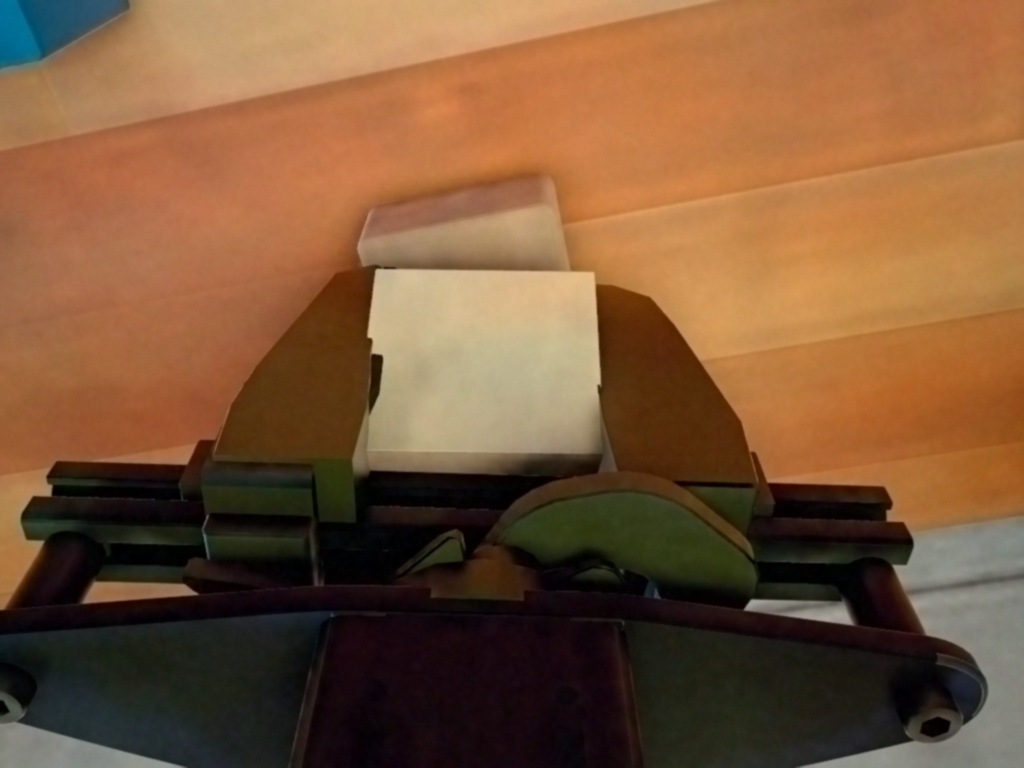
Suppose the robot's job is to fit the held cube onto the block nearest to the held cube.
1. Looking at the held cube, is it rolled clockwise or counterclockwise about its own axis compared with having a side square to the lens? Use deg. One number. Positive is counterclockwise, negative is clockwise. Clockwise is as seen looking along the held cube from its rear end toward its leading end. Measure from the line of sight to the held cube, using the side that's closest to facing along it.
2

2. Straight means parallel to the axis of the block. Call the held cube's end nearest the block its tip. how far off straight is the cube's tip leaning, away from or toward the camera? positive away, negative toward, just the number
-21°

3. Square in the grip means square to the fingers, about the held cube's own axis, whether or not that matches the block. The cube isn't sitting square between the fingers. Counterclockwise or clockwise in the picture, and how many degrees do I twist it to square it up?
Clockwise, 2°

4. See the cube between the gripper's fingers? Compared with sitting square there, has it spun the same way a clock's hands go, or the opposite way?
It has spun the opposite way to a clock's hands, by 2°.

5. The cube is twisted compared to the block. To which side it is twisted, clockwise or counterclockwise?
Clockwise

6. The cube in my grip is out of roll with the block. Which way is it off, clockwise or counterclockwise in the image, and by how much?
Clockwise, by 13°.

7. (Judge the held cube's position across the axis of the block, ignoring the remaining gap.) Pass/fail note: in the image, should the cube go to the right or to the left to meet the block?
To the left

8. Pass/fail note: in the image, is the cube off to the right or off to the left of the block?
Off to the right

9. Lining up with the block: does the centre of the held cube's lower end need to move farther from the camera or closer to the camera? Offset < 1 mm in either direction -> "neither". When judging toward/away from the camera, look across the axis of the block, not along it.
neither

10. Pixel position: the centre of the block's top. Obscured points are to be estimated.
(474, 310)

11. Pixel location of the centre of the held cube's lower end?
(486, 335)

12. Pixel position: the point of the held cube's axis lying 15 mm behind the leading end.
(483, 421)

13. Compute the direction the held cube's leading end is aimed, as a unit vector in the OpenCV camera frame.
[0.01, -0.82, 0.58]

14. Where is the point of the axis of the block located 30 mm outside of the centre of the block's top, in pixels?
(464, 424)

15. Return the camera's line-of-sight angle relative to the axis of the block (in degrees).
29

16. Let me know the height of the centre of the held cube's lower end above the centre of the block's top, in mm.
7.3

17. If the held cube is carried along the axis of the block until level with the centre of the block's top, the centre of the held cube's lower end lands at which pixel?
(488, 311)
